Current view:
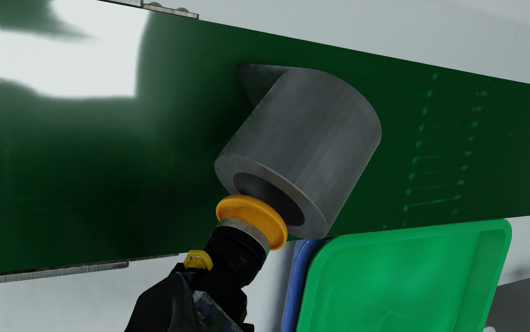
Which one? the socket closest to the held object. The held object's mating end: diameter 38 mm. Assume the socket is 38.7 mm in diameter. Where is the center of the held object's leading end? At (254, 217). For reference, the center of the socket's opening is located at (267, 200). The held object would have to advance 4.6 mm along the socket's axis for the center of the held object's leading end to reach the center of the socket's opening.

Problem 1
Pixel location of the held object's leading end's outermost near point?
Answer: (265, 199)
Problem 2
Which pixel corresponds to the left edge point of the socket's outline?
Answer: (233, 176)
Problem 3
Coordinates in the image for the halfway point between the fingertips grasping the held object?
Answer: (197, 314)
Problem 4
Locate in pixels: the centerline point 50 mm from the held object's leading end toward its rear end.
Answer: (205, 307)
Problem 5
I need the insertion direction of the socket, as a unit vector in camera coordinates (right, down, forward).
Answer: [0.53, -0.74, 0.41]
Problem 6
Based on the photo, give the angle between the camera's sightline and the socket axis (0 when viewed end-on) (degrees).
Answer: 69.9°
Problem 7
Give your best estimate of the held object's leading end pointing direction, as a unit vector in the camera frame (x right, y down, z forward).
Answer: [0.39, -0.67, 0.63]
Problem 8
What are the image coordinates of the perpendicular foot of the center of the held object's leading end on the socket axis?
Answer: (262, 208)
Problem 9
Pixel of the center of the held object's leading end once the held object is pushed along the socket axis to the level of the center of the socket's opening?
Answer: (259, 210)
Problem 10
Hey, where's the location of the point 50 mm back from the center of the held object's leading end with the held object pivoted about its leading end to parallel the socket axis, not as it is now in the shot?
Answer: (193, 306)
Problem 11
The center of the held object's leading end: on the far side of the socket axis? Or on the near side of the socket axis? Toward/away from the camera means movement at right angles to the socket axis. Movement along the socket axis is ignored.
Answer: far side
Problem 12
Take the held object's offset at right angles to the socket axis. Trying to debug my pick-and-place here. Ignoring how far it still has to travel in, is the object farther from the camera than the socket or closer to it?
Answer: Farther
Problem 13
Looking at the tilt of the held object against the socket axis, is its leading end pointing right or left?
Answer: left
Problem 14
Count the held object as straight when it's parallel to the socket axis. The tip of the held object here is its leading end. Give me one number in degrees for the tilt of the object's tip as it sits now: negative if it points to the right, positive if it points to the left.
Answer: +4.7°
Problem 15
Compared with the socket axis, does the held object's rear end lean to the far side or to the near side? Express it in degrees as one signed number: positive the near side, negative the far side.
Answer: 15.3
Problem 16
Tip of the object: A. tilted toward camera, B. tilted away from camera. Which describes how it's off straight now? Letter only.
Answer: B
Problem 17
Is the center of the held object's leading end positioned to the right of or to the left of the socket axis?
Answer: left
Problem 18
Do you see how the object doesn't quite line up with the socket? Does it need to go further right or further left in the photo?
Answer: It needs to go further right.
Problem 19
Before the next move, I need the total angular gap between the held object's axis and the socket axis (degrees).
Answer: 16.0°
